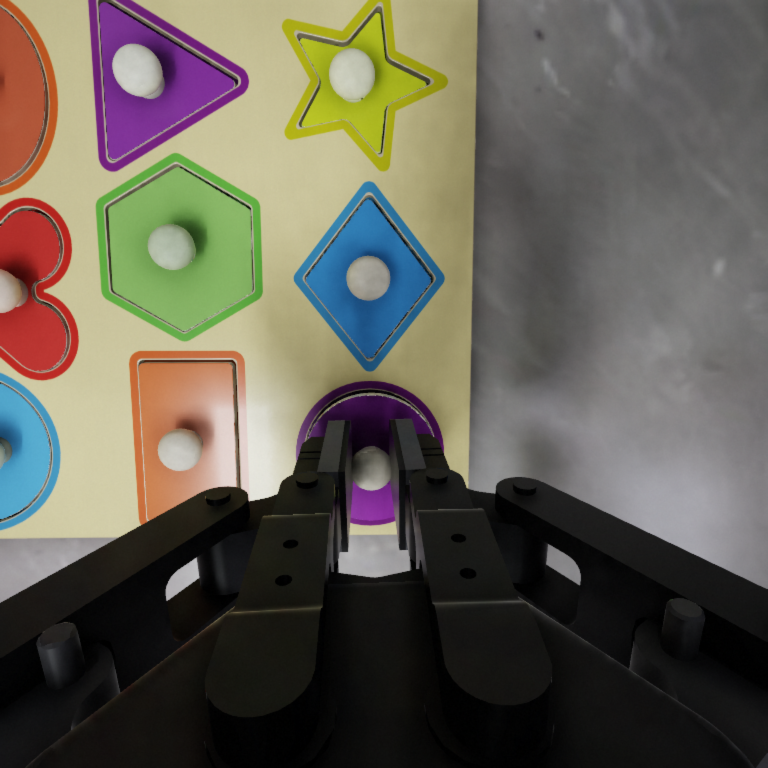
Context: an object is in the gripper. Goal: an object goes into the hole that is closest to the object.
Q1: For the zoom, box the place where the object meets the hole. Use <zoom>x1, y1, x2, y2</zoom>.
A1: <zoom>210, 300, 480, 570</zoom>
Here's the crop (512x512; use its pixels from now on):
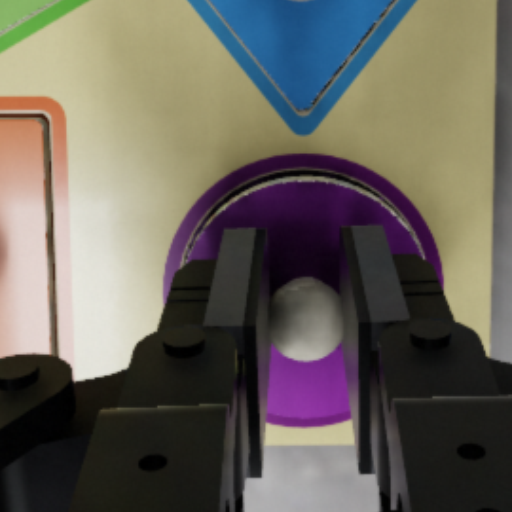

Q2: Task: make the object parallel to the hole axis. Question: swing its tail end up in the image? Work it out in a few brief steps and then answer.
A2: Leading end at (305, 296)
10 mm back along its center line: (305, 317)
If it were straight, that would be at (305, 312)
The difference has a component of 5.6 px down in the image
At about 6.04 px/mm, that's 5.6 / 6.04 = 0.9 mm
Its tail end leans asin(0.9 / 10) = 5° that way, so its leading end points up in the image
Final answer: Yes

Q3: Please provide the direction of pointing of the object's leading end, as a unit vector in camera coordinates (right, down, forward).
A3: [-0.02, -0.22, 0.98]

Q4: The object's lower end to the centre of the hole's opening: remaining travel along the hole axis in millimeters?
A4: Can't tell exactly when looking along the axis: roughly 0 to 6 mm. A side view would help.

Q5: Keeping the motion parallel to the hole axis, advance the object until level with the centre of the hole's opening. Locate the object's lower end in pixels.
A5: (305, 290)

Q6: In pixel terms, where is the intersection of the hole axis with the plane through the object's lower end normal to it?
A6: (303, 298)
